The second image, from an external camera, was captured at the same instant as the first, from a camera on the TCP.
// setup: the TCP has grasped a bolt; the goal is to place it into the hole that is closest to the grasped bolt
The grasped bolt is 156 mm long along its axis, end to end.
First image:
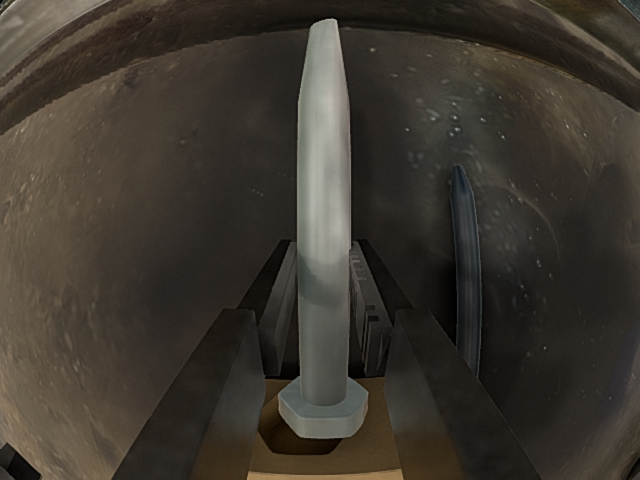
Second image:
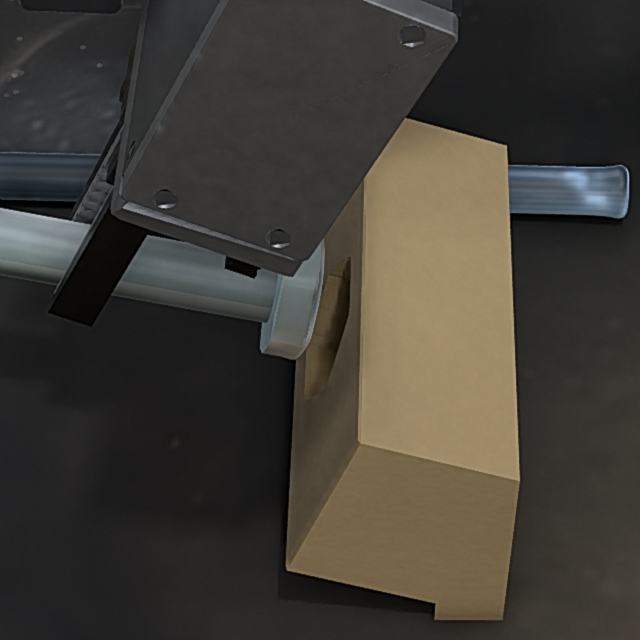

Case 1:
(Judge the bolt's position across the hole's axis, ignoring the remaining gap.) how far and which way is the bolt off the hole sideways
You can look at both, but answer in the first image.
9.1 mm right

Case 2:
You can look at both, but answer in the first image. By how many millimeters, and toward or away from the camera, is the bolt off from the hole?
1.2 mm toward the camera.

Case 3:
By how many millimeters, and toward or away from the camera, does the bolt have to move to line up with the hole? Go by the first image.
1.2 mm away from the camera.

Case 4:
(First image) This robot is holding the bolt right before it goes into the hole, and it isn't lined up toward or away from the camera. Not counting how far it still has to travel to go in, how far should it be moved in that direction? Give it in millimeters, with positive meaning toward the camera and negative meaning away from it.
-1.2 mm

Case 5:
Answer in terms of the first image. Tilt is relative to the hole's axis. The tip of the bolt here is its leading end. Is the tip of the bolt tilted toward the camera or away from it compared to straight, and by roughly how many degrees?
Toward the camera, 6°

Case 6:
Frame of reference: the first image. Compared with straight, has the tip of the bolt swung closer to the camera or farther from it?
closer

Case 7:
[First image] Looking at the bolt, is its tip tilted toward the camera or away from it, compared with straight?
toward
